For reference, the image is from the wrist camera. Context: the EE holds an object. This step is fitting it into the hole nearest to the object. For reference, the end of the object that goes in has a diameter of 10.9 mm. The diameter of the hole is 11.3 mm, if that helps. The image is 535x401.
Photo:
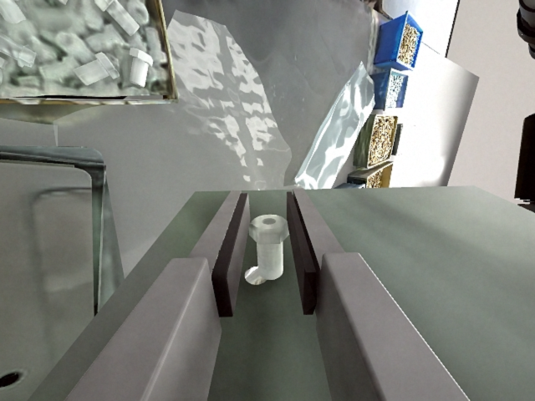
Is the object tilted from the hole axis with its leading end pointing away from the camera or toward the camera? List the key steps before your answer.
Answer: Leading end at (270, 272)
20 mm back along its center line: (269, 232)
If it were straight, that would be at (269, 236)
The difference has a component of 4.7 px away from the camera
At about 1.55 px/mm, that's 4.7 / 1.55 = 3.0 mm
Its back end leans asin(3.0 / 20) = 9° that way, so its leading end points toward the camera
Answer: Toward
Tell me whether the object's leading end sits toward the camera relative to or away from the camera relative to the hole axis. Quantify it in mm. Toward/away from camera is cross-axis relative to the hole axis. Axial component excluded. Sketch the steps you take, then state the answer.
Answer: Leading end at (270, 272), hole at (256, 274)
Gap along the axis ≈ 3.7 mm
Pushed straight in, it lands at (270, 277)
Its miss has a component of 4.5 px toward the camera
Scale that way ≈ 1.76 px/mm
Offset = 4.5 / 1.76 = 2.6 mm
Answer: 2.6 mm toward
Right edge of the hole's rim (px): (269, 273)
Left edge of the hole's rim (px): (244, 275)
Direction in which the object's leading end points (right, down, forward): [0.03, 0.94, 0.33]
